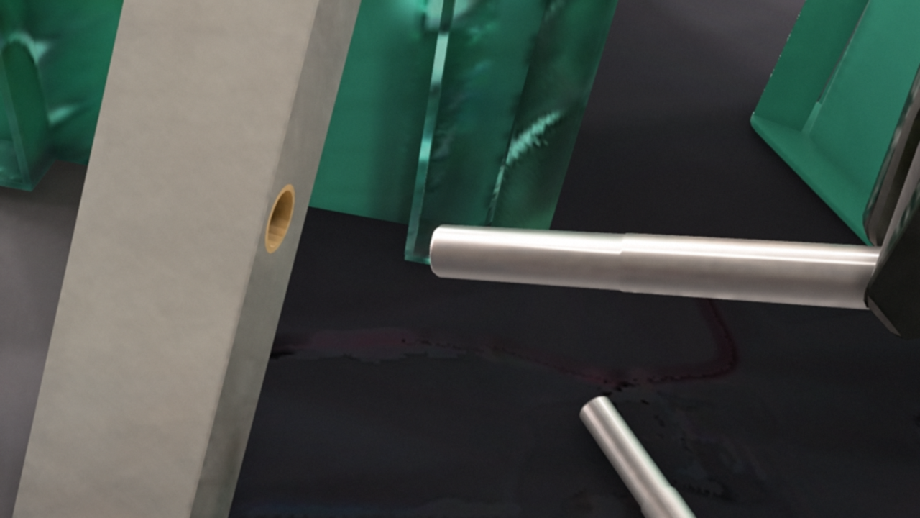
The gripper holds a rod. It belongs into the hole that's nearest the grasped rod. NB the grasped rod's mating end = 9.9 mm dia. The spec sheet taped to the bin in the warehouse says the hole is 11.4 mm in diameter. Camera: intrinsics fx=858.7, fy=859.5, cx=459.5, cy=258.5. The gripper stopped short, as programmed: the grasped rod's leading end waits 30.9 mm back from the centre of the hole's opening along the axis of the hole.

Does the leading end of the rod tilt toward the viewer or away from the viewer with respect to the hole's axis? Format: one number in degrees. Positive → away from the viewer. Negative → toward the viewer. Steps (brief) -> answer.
If it were straight, the rod would be seen about 83° from end-on
It's seen about 71° from end-on
Its tail end leans 83 - 71 = 12° toward the viewer, so its leading end points away from the viewer
Answer: 12
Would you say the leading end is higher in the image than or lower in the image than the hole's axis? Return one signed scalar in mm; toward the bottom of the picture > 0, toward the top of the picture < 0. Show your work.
Leading end at (436, 250), hole at (280, 218)
Gap along the axis ≈ 30.9 mm
Pushed straight in, it lands at (284, 204)
Its miss has a component of 15.0 px toward the top of the picture
Scale that way ≈ 5.2 px/mm
Offset = 15.0 / 5.2 = 2.9 mm
Answer: -2.9
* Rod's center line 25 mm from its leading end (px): (567, 258)
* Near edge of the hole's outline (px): (271, 216)
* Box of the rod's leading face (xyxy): [428, 224, 445, 276]
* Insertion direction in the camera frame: [-0.95, -0.29, 0.09]
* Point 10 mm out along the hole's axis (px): (329, 233)
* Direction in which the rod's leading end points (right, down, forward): [-0.95, -0.06, 0.29]
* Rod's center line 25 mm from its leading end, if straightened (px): (564, 289)
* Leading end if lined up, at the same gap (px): (432, 265)
